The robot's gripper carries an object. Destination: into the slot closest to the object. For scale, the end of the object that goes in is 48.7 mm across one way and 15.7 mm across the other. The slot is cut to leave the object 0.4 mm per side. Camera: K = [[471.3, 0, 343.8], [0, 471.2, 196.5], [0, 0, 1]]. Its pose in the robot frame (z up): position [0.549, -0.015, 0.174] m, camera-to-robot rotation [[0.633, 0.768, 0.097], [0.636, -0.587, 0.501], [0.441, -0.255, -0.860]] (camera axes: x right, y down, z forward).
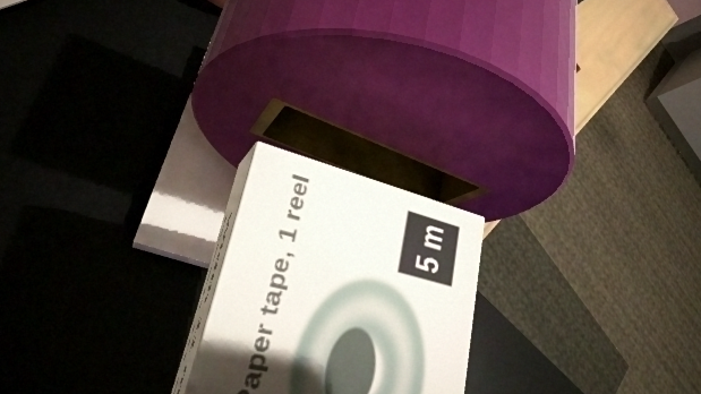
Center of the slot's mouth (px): (372,161)
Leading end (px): (363,189)
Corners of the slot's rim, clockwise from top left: (285,104), (480,187), (438,204), (261,135)
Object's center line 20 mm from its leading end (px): (344,287)
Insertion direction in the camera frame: [0.19, -0.91, 0.37]
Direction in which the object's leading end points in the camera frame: [0.20, -0.93, 0.30]
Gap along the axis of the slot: 11.4 mm
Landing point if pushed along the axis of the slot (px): (373,140)

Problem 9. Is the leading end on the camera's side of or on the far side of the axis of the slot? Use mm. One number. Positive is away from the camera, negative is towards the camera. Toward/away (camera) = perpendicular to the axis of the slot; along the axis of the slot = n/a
-10.0

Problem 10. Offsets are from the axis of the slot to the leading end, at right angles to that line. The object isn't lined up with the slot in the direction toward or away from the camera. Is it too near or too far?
Too near

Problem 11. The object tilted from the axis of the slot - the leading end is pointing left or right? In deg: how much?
0°

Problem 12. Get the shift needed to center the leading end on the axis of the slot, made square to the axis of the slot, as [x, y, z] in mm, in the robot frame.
[4.0, 2.6, -8.8]

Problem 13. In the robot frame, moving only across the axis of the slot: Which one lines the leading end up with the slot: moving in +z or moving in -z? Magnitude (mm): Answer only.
-z, 8.8 mm

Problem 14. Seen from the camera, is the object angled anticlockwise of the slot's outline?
Yes

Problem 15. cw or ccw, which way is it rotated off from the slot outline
ccw

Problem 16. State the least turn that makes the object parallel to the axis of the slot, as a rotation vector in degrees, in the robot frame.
[-3, -2, -2]

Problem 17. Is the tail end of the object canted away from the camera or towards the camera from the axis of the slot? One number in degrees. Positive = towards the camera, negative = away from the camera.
-4

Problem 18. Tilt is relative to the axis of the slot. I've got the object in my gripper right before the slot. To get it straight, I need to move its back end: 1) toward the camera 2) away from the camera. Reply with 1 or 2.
1
